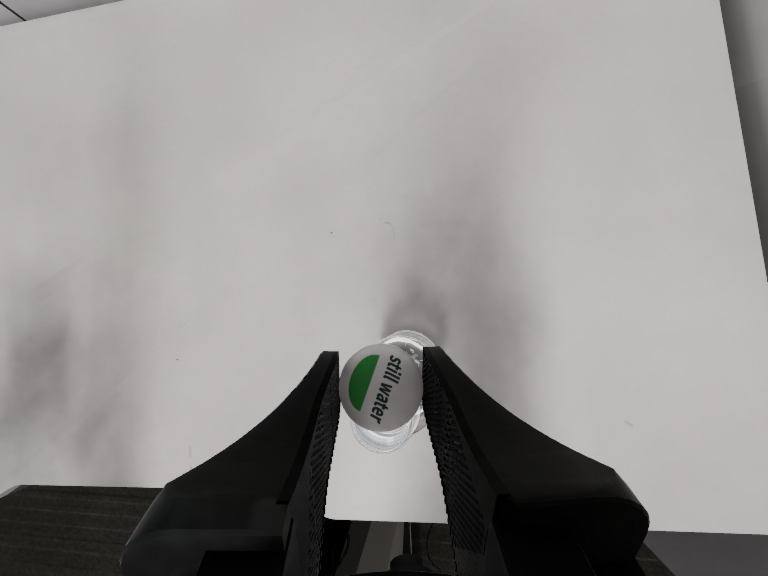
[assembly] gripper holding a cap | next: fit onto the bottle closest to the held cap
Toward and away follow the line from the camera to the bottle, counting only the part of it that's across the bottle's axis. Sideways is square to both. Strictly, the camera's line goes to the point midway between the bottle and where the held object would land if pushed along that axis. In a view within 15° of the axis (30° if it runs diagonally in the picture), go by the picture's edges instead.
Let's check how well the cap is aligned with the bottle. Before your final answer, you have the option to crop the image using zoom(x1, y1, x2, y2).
zoom(260, 290, 480, 510)
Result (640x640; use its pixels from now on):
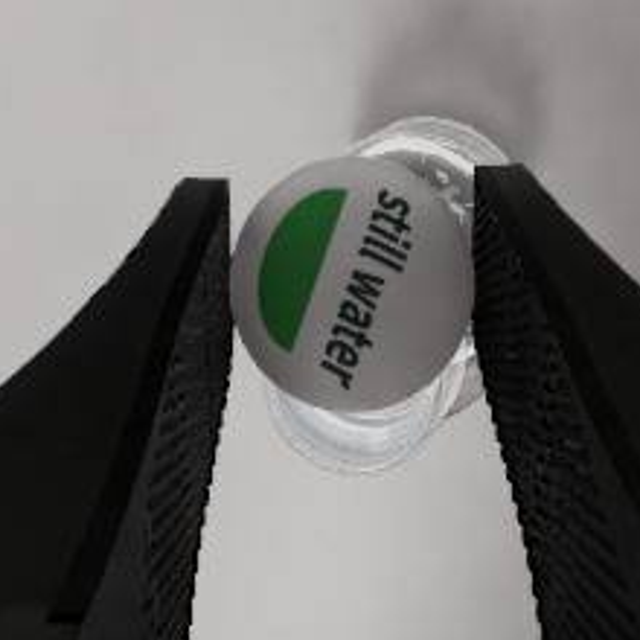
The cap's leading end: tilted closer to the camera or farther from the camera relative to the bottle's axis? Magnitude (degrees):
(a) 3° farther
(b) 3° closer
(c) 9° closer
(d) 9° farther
d
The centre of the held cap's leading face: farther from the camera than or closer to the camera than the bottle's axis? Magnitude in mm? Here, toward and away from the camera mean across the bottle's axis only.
closer, 15.4 mm
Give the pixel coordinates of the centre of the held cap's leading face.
[352, 271]
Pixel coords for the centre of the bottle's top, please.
[350, 384]
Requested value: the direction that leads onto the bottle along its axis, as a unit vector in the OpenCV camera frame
[0.14, 0.09, 0.99]
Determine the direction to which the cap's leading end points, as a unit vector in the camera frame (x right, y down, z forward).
[-0.01, 0.18, 0.98]
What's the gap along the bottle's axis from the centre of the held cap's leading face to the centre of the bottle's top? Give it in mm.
6.5 mm
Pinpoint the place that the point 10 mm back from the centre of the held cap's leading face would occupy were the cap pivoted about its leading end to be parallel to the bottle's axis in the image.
[340, 288]
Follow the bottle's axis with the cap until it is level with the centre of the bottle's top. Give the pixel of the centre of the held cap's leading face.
[359, 262]
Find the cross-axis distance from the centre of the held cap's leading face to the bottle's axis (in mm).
17.0 mm
